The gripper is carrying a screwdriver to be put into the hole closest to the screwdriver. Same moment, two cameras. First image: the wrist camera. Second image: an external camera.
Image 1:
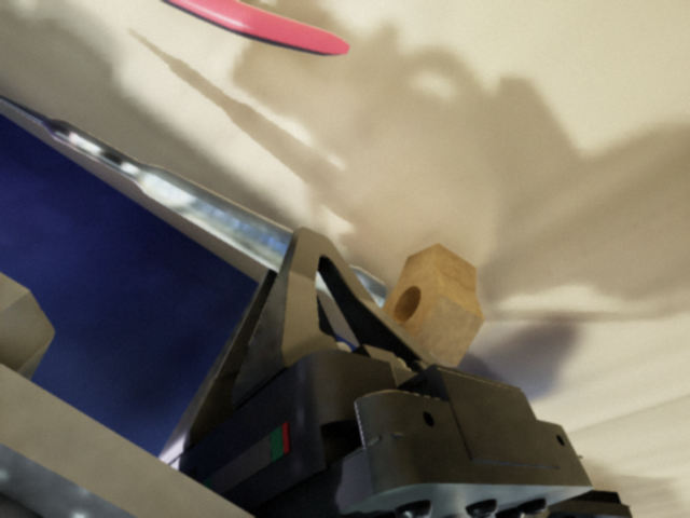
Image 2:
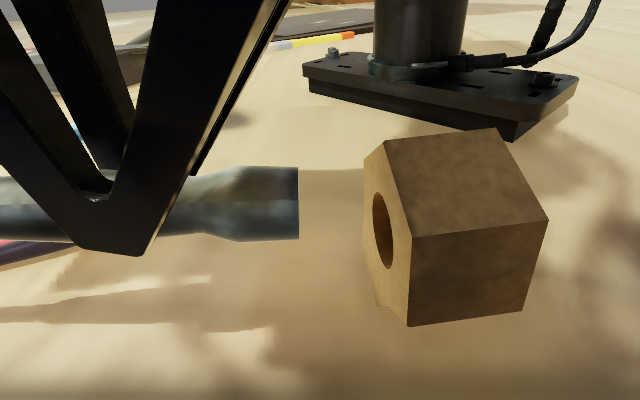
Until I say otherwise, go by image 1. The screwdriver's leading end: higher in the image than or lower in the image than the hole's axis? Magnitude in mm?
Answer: Lower, 5.6 mm
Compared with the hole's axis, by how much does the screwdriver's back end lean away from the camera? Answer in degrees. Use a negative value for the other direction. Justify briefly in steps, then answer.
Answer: If it were straight, the screwdriver would be seen about 66° from end-on
It's seen about 60° from end-on
Its back end leans 66 - 60 = 6° towards the camera, so its leading end points away from the camera
So: -6
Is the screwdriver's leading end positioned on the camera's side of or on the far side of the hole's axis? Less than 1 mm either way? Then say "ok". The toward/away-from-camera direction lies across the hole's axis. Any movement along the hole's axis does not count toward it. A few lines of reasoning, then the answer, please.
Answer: Image 1: leading end at (373, 300), hole at (406, 304)
Image 2: leading end at (299, 203), hole at (381, 230)
Let g be the gap along the axis, d the offset away from image 1's camera, and s the offset downward in image 1
s ≈ 5.6 mm
In image 1 it looks 13.0 mm out along the axis: 0.88 g + 0.48 d - 0.01 s = 13.0
In image 2 it looks -8.6 mm across the axis (down is positive): 1.0 d + 0.03 s = -8.6
Solving: g = 19.6 mm, d = -8.8 mm
So: Camera's side
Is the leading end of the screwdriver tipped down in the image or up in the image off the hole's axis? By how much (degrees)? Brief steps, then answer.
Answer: Leading end at (373, 300)
50 mm back along its center line: (271, 244)
If it were straight, that would be at (270, 242)
The difference has a component of 1.2 px down in the image
At about 2.63 px/mm, that's 1.2 / 2.63 = 0.5 mm
Its back end leans asin(0.5 / 50) = 1° that way, so its leading end points up in the image
So: Up, 1°
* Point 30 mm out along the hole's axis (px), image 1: (353, 274)
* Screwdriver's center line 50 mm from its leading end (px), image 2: (75, 207)
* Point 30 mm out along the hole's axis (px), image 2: (261, 245)
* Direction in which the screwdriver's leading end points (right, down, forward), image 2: [1.00, -0.02, 0.05]
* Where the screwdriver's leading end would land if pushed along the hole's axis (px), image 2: (381, 193)
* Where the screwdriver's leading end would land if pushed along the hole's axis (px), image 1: (409, 320)
